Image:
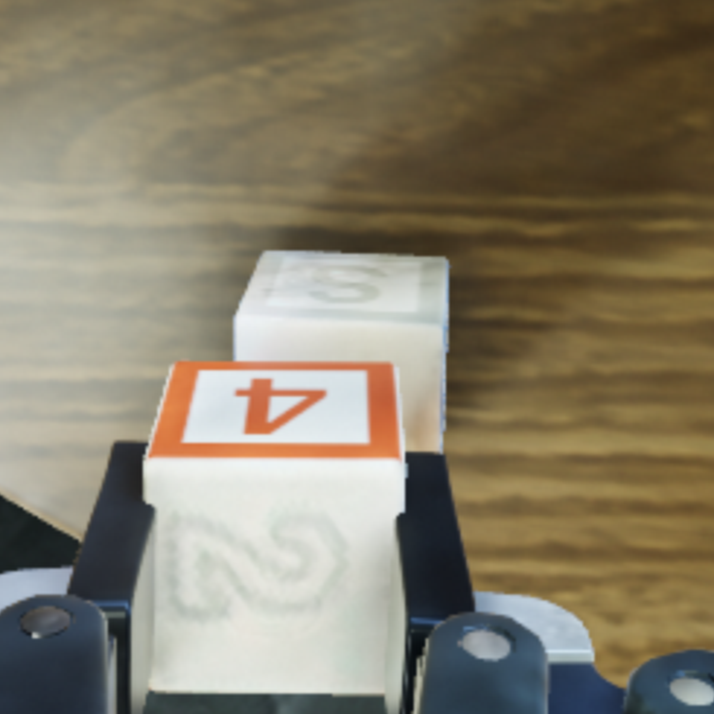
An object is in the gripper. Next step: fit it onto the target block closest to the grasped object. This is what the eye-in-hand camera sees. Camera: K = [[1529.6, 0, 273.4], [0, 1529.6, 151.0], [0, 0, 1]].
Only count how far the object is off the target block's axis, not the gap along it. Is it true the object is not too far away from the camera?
No
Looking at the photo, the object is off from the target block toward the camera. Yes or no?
No
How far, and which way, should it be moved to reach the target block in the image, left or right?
5.5 mm right
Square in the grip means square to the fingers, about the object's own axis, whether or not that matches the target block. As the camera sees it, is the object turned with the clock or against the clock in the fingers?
against
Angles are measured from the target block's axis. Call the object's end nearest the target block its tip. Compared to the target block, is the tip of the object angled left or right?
Left.
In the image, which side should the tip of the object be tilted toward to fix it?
Right
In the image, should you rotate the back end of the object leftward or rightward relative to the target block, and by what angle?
Leftward, 5°
